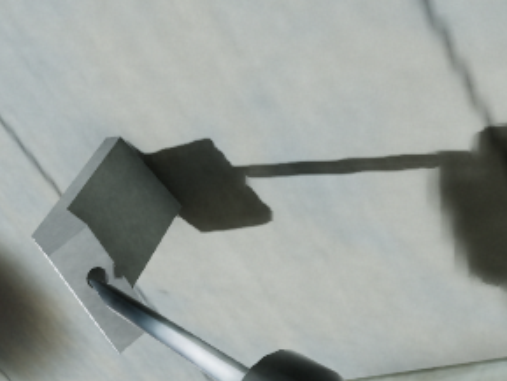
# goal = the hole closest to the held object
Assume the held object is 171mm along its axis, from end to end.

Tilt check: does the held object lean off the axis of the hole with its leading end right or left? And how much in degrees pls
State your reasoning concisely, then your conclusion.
Leading end at [94, 286]
50 mm back along its center line: [188, 346]
If it were straight, that would be at [142, 337]
The difference has a component of 48.6 px right
At about 4.12 px/mm, that's 48.6 / 4.12 = 11.8 mm
Its tail end leans asin(11.8 / 50) = 14° that way, so its leading end points left
Answer: Left, 14°
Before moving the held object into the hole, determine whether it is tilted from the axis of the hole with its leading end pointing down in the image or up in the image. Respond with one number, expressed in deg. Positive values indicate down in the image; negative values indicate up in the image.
-4
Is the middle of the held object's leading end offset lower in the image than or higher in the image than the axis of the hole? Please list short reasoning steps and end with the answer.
Leading end at [94, 286], hole at [97, 278]
Gap along the axis ≈ 3.5 mm
Pushed straight in, it lands at [92, 283]
Its miss has a component of 4.3 px down in the image
Scale that way ≈ 3.37 px/mm
Offset = 4.3 / 3.37 = 1.3 mm
Answer: Lower
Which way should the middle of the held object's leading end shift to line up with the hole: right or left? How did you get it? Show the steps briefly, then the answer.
Leading end at [94, 286], hole at [97, 278]
Gap along the axis ≈ 3.5 mm
Pushed straight in, it lands at [92, 283]
Its miss has a component of 5.8 px left
Scale that way ≈ 3.3 px/mm
Offset = 5.8 / 3.3 = 1.8 mm
Answer: Right
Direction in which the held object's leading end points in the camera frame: [-0.51, -0.07, 0.86]
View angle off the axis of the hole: 18°
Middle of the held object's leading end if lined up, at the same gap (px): [100, 281]
